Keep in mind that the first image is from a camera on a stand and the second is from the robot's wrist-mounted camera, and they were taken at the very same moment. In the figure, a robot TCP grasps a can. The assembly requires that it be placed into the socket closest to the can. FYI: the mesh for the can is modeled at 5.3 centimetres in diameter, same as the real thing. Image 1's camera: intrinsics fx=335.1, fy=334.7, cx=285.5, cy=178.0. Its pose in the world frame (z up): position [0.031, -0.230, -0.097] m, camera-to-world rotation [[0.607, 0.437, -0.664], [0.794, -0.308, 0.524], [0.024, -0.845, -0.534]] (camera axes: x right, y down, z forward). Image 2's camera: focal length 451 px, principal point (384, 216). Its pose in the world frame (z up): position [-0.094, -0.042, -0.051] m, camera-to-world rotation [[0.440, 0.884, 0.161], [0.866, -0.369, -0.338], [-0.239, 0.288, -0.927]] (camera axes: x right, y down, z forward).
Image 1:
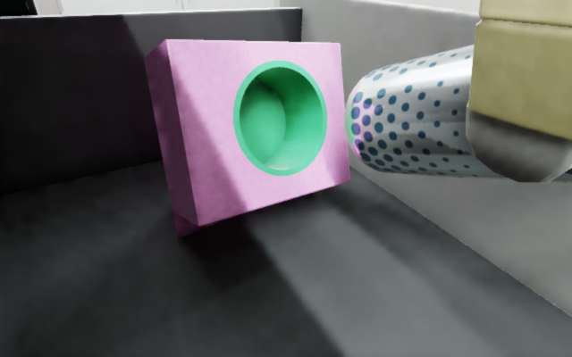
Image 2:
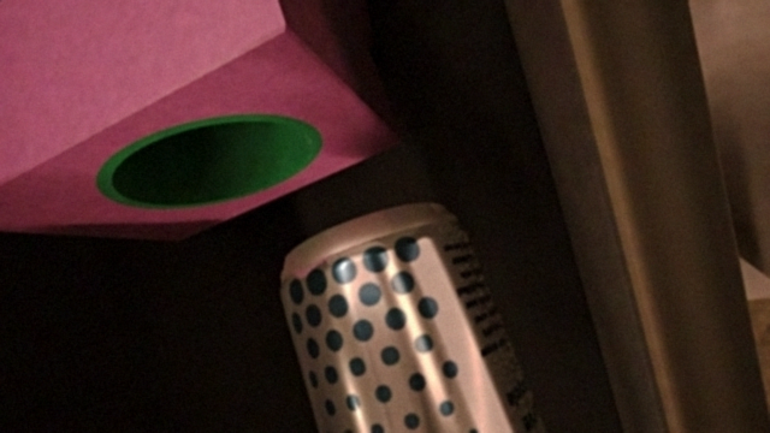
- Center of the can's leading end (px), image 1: (374, 121)
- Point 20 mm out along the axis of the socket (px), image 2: (237, 231)
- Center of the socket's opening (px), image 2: (220, 168)
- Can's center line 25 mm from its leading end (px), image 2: (394, 321)
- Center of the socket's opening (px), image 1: (284, 119)

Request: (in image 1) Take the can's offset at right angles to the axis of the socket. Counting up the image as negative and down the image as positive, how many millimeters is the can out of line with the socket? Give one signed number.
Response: +4.2 mm

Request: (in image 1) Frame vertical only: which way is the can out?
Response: Toward the bottom

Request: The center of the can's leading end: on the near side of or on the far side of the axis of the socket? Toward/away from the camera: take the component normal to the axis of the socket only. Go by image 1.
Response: Far side

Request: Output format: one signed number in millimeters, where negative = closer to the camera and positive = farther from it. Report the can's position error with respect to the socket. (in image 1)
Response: 34.4
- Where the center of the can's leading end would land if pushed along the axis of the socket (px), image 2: (329, 127)
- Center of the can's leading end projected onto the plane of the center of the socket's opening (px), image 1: (331, 123)
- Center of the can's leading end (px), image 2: (365, 234)
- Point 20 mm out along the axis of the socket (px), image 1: (307, 117)
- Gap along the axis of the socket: 33.1 mm
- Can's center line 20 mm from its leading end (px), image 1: (407, 119)

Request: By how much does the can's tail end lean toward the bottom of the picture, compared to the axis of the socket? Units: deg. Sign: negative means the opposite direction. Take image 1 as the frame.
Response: -1
